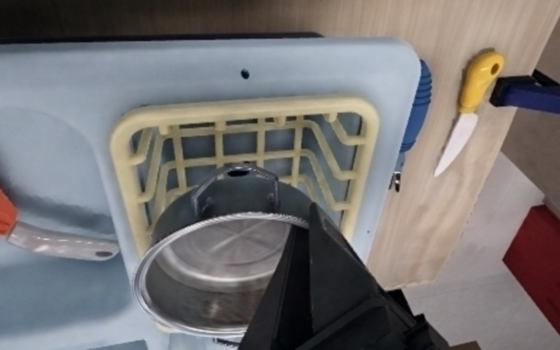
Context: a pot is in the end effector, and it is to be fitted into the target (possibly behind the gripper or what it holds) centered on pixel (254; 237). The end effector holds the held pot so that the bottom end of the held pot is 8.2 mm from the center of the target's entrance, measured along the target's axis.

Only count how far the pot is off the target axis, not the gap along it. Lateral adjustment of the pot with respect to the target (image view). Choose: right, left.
Right

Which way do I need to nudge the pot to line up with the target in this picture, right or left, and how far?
Right, 7 mm

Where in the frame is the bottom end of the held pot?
[240, 232]

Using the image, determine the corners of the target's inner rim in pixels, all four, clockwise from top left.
[120, 127], [374, 110], [331, 301], [166, 331]

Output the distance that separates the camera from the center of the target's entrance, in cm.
23.8 cm

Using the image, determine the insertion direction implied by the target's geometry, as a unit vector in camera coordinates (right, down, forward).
[-0.21, -0.54, 0.81]

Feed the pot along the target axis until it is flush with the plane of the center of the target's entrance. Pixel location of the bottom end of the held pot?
[239, 220]

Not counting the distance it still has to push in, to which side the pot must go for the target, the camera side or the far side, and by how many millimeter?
To the far side, 17 mm.

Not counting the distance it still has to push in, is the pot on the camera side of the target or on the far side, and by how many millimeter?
On the camera side, 17 mm.

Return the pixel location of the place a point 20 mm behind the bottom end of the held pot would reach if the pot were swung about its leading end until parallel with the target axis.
[244, 264]

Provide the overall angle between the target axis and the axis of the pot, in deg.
3.9
